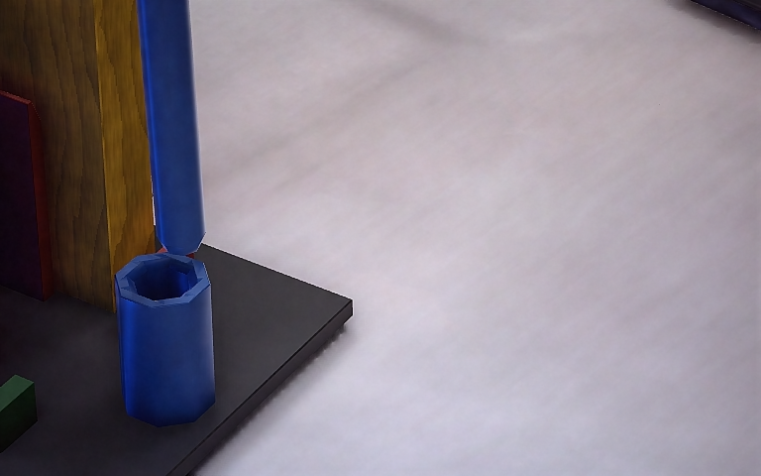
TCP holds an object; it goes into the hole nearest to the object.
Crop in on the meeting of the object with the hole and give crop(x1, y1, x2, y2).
crop(70, 100, 310, 340)
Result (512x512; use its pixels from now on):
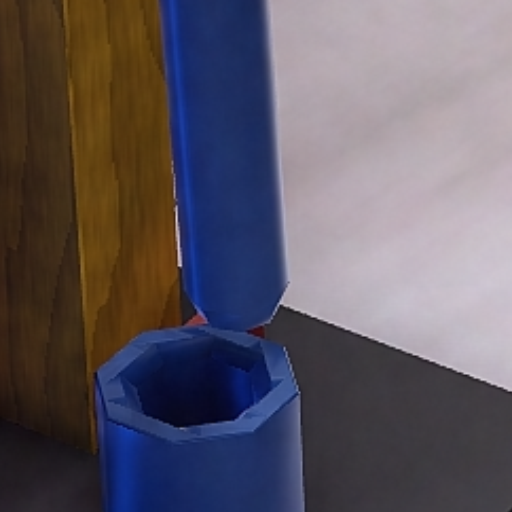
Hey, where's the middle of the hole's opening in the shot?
(195, 381)
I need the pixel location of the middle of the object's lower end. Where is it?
(239, 311)
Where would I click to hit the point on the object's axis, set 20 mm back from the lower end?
(224, 131)
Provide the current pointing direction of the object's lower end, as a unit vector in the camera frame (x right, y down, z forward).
[0.03, 0.81, 0.59]
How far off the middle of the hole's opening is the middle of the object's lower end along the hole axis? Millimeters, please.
8.9 mm
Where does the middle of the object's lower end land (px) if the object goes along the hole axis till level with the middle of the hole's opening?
(242, 389)
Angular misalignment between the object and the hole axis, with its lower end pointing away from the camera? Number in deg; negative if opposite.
0
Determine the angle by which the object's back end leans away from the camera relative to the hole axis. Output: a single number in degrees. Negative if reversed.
0
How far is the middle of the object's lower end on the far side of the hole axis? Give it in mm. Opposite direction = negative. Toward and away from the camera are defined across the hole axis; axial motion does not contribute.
-1.6
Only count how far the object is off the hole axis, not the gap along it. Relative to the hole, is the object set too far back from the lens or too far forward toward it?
Too far forward toward the lens, 1.6 mm.
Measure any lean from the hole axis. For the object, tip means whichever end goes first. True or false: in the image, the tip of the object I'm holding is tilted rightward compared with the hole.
True
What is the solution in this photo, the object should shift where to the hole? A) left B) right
A
